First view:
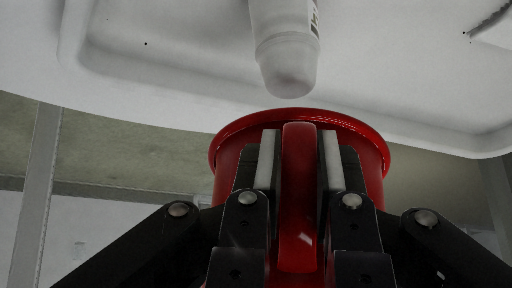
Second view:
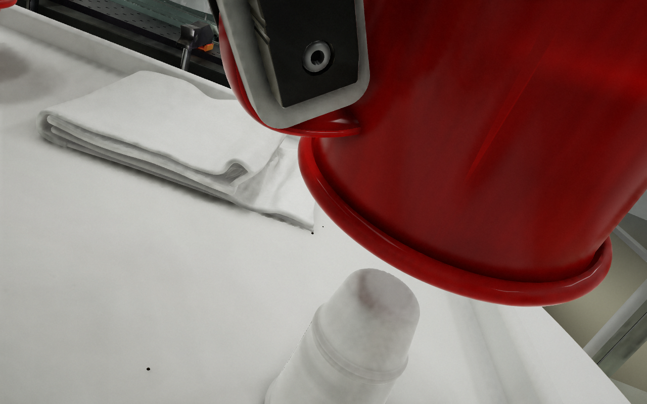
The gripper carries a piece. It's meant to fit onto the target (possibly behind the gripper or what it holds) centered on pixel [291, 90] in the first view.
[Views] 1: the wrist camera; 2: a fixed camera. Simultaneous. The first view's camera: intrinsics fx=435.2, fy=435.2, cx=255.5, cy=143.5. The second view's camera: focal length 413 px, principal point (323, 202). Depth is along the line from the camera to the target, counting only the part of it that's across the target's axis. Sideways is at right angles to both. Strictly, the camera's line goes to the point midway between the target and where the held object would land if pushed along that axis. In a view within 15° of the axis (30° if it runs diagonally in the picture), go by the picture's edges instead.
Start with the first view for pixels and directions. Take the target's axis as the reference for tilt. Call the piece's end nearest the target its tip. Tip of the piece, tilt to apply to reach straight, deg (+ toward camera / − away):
11.4°

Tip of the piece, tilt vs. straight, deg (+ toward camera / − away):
-11.4°

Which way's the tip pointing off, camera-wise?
Away from the camera.

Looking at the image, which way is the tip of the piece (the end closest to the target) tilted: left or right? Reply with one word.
right

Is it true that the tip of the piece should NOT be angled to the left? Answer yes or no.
no

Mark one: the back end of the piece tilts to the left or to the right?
left
